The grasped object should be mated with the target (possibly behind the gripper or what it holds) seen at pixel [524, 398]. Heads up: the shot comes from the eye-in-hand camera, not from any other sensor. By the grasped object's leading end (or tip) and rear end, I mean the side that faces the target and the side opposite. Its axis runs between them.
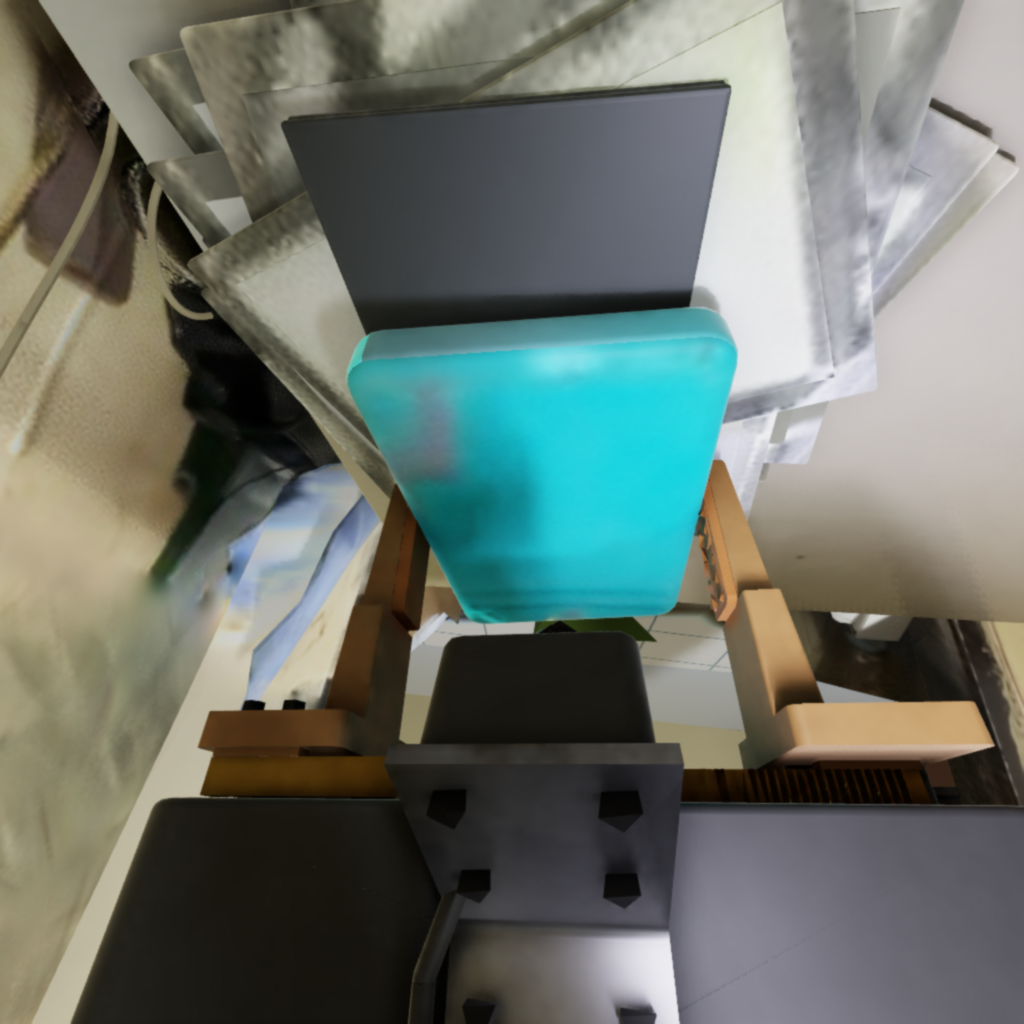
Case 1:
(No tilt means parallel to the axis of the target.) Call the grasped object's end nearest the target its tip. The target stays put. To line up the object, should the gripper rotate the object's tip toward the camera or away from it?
Rotate the tip 3° toward the camera.

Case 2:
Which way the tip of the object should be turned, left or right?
It should be turned to the right.

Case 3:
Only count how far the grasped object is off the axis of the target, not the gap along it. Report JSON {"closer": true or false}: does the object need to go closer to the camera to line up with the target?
{"closer": true}

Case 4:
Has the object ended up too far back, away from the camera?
Yes

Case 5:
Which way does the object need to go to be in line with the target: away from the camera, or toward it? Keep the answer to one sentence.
It needs to go toward the camera.

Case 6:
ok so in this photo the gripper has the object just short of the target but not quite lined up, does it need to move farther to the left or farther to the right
farther to the left

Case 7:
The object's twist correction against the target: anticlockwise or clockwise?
The twist correction is clockwise.
